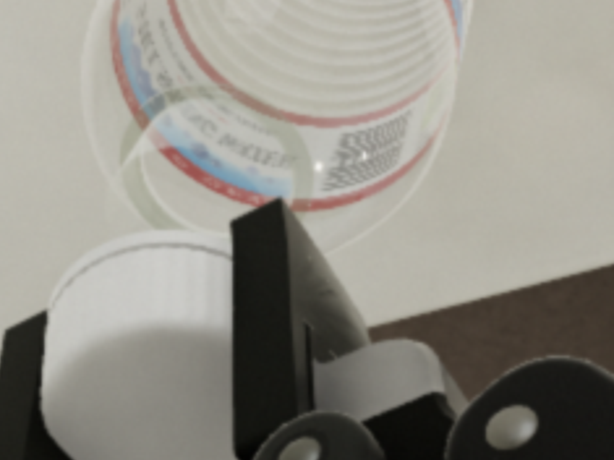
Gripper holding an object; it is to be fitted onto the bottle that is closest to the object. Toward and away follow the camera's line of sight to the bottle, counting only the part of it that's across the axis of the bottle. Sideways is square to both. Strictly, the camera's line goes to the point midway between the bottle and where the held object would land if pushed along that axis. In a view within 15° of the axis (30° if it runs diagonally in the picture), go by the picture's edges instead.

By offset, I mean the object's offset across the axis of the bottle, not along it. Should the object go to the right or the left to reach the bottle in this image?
The left
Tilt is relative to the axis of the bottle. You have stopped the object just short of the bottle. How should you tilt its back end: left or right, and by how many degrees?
Left, 18°
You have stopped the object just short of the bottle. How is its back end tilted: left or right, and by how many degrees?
Right, 18°
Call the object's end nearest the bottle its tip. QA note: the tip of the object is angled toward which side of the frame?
Left
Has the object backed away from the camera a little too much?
No
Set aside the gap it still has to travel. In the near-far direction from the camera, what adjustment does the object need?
Move it farther from the camera.
